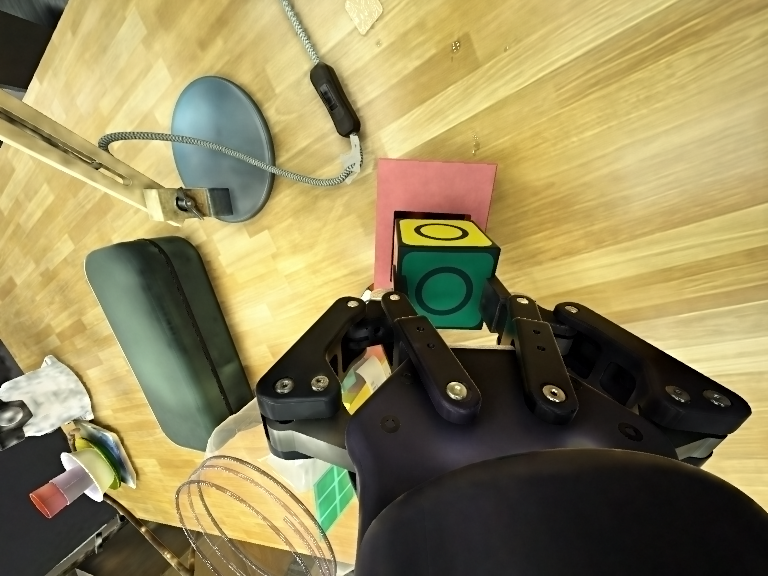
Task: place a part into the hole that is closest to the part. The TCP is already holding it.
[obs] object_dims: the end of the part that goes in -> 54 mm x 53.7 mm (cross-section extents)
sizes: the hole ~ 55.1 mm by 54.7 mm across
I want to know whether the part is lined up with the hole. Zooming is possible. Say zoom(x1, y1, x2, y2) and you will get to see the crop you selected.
zoom(350, 170, 500, 320)
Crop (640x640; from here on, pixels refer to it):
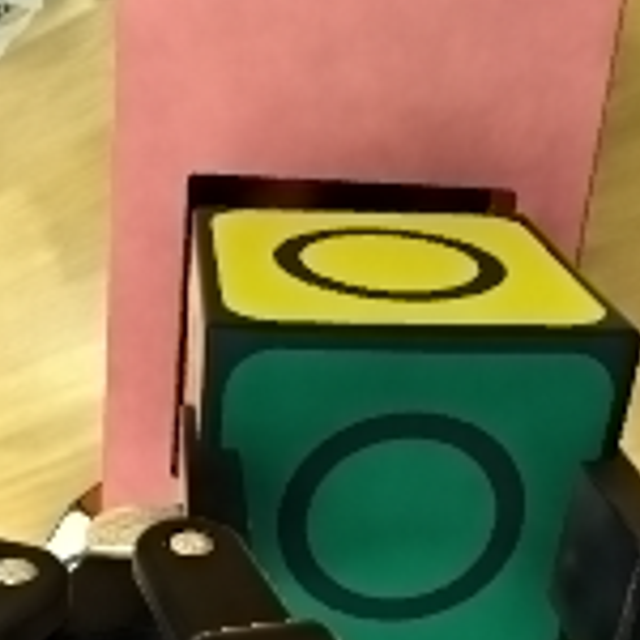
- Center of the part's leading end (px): (343, 363)
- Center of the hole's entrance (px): (335, 342)
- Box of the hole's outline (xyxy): [170, 172, 519, 498]
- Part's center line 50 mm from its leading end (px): (393, 503)
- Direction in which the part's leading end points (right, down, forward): [0.01, -0.48, 0.88]
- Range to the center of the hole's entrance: 21.1 cm
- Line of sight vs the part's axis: 23.6 degrees
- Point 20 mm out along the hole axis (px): (345, 372)
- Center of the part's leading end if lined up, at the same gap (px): (337, 350)
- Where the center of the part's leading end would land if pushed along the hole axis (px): (340, 355)
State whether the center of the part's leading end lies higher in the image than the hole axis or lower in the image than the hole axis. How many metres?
Lower, 0.0023 m
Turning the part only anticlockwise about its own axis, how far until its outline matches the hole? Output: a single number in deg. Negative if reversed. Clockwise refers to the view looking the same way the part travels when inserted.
-1.1
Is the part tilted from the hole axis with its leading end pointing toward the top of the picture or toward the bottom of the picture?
Up
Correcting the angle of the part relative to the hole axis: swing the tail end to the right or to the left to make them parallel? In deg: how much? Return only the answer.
Left, 3.3 degrees
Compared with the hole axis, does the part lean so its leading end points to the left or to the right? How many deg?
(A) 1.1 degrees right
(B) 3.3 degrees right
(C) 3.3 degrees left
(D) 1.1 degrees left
C
